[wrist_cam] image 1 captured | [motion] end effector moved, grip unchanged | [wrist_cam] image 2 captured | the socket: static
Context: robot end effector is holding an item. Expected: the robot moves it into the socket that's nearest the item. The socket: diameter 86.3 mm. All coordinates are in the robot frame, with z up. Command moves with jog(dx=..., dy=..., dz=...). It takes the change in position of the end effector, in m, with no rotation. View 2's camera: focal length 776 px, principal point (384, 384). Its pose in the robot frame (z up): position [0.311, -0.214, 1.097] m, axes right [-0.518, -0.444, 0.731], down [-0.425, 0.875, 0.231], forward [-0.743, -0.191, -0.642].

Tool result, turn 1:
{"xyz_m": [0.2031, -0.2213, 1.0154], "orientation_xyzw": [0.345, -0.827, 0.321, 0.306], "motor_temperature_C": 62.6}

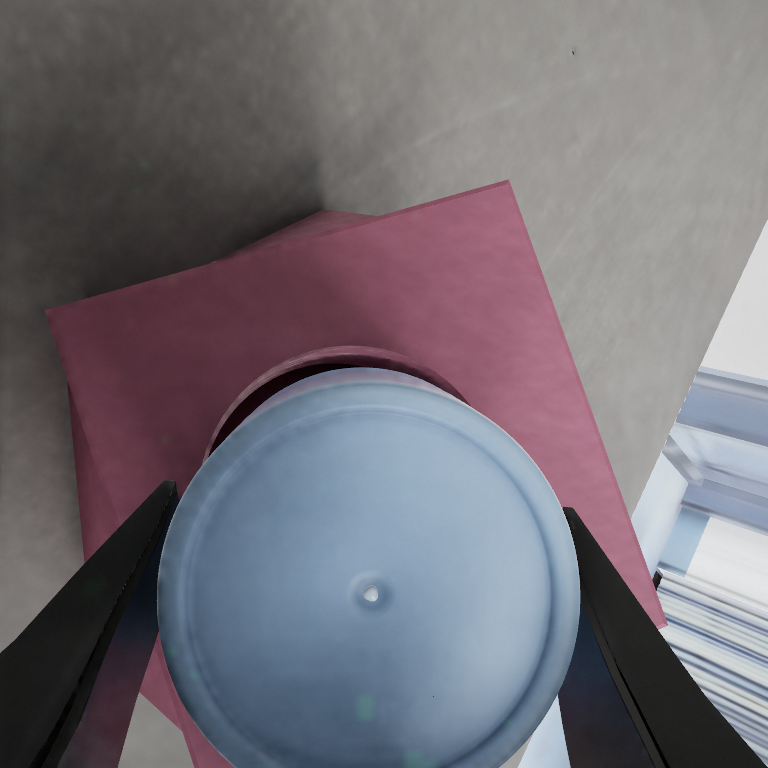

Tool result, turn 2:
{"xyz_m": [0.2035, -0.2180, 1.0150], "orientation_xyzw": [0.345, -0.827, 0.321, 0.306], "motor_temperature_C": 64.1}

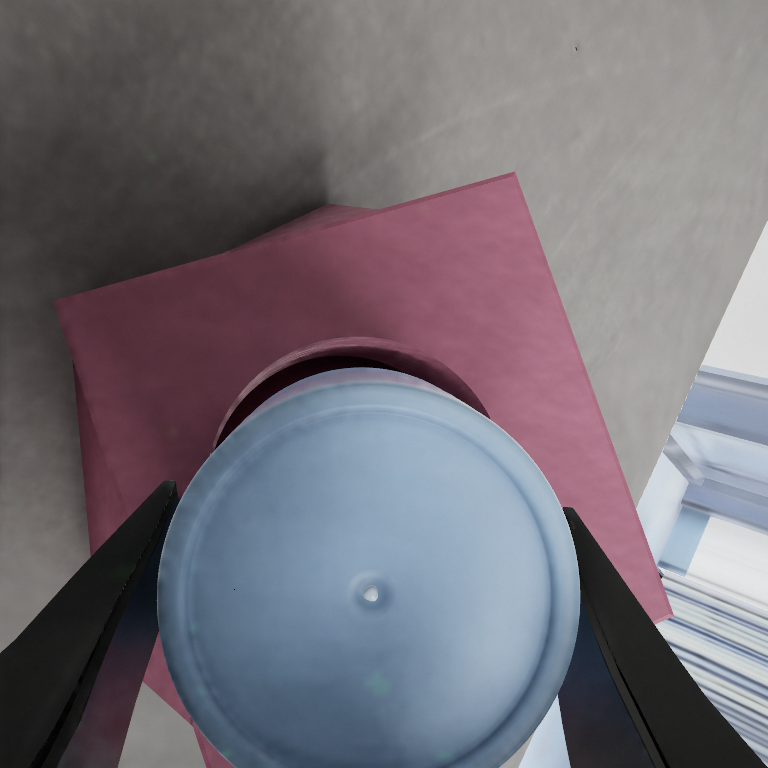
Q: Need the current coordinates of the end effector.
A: [0.2035, -0.2180, 1.0150]
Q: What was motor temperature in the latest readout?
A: 64.1 C
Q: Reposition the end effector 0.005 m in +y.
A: jog(dx=0.0000, dy=0.0050, dz=0.0000)
